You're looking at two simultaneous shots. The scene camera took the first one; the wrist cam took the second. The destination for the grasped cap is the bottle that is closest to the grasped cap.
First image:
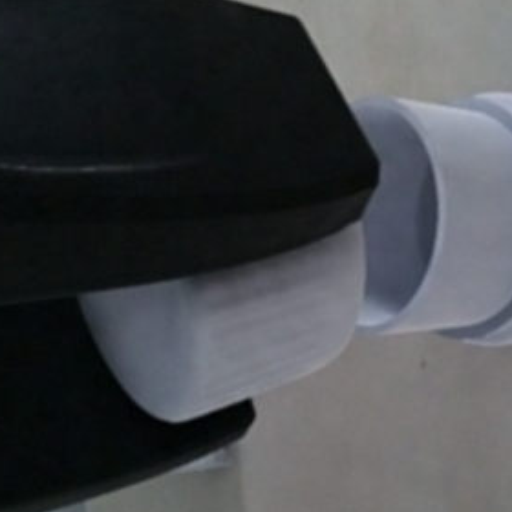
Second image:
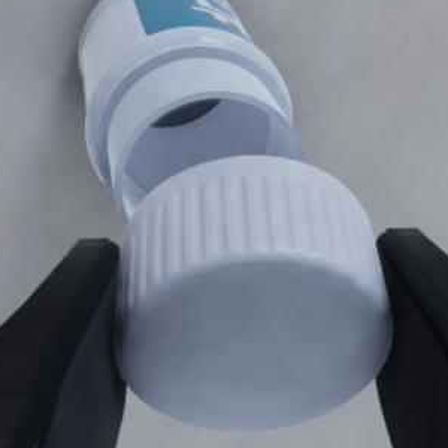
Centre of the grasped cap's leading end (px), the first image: [259, 216]
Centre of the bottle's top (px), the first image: [362, 214]
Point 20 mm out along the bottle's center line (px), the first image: [219, 205]
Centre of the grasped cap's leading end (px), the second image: [247, 251]
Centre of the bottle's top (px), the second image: [212, 182]
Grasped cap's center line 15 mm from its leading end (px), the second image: [254, 334]
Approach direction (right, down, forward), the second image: [-0.23, -0.38, 0.90]
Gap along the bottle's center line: 0.0168 m
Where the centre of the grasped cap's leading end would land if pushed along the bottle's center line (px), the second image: [226, 198]
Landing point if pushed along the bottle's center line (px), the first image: [379, 222]
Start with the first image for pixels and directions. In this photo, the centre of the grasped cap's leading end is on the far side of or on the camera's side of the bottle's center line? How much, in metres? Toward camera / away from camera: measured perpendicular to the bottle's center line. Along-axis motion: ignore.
Camera's side, 0.0036 m
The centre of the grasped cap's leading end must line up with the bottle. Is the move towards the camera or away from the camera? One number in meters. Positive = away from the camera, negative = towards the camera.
0.0036
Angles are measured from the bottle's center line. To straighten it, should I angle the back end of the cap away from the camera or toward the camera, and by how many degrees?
Away from the camera, 3 degrees
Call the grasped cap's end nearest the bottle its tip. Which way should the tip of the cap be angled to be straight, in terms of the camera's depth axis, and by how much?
Toward the camera, 3°
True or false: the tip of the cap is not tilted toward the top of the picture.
False
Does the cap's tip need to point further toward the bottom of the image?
Yes
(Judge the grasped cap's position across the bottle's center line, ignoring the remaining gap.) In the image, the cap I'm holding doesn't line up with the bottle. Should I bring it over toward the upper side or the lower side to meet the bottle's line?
upper
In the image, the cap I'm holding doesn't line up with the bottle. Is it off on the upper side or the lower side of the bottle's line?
lower
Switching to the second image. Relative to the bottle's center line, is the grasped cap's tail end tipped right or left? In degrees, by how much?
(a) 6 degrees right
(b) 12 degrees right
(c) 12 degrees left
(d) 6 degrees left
c
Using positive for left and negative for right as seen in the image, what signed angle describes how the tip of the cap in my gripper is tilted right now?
-12°
